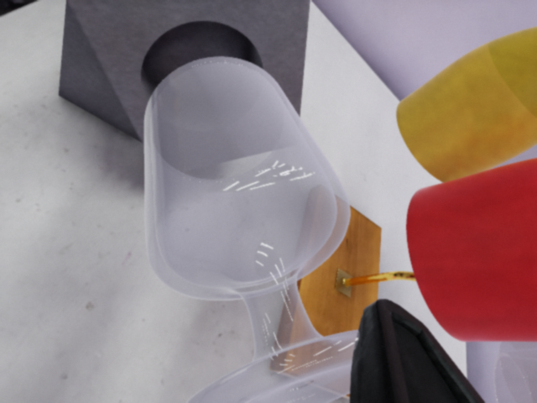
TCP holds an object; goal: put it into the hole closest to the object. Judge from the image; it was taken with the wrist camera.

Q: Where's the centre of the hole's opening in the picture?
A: (205, 84)
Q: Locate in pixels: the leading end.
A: (220, 129)
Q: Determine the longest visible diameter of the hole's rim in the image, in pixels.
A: 123
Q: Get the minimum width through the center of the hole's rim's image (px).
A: 109
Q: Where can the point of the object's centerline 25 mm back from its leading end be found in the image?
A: (230, 161)
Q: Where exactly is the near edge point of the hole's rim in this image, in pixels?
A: (187, 22)
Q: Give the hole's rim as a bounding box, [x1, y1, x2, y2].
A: [141, 21, 263, 130]
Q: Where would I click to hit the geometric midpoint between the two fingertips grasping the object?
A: (337, 387)
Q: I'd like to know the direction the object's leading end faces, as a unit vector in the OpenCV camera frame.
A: [-0.27, -0.71, 0.65]
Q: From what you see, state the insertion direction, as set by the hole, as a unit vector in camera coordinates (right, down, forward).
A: [-0.28, -0.80, 0.53]
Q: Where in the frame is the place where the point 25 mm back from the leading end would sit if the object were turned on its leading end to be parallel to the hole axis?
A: (232, 168)
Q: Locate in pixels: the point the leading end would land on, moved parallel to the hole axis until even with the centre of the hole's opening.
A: (201, 65)
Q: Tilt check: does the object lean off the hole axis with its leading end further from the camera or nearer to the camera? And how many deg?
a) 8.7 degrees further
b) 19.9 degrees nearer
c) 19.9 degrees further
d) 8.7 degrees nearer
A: a
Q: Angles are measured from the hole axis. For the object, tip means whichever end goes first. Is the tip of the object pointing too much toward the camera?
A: No
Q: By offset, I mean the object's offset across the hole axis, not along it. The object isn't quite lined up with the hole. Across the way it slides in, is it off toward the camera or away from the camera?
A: toward
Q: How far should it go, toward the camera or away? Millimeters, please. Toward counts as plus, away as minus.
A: -12.9 mm
